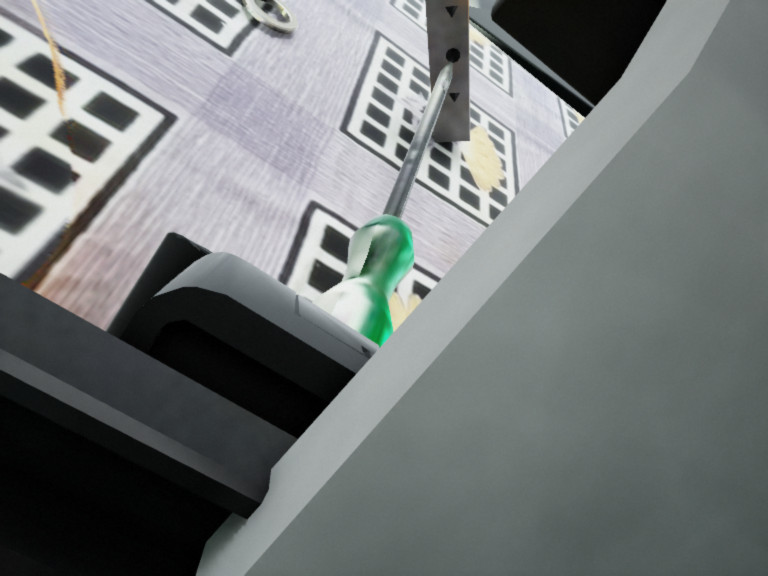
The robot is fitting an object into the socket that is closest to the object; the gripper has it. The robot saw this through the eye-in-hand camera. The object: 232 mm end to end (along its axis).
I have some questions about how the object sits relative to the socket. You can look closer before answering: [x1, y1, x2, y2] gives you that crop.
[420, 20, 520, 120]
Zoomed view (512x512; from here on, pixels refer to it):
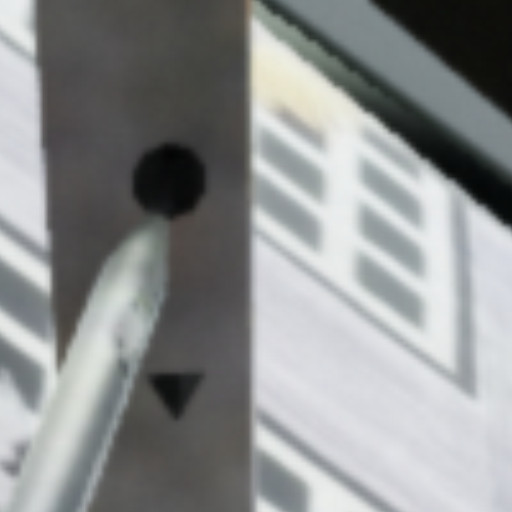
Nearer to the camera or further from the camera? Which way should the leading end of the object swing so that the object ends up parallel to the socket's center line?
nearer
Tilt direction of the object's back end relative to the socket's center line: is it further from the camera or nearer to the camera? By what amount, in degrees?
1.7 deg nearer
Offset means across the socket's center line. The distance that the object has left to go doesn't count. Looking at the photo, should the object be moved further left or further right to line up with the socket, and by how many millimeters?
Further right, 1 mm
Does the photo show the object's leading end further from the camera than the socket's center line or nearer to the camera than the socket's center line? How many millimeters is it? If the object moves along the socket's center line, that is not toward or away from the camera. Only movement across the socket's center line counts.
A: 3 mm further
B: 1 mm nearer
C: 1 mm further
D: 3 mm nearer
A
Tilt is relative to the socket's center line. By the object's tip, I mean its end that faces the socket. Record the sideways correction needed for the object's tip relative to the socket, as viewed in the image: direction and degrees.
Left, 6.6°
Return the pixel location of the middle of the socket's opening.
[169, 181]
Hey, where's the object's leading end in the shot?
[154, 226]
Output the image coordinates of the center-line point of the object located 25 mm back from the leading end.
[113, 322]
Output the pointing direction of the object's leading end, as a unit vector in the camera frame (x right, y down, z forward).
[0.24, -0.65, 0.72]
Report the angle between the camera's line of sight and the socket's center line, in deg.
20.6
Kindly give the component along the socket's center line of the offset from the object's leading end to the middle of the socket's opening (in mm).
4
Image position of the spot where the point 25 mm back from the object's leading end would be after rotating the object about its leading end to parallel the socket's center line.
[143, 333]
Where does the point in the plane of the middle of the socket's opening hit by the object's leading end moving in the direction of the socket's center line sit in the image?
[156, 208]
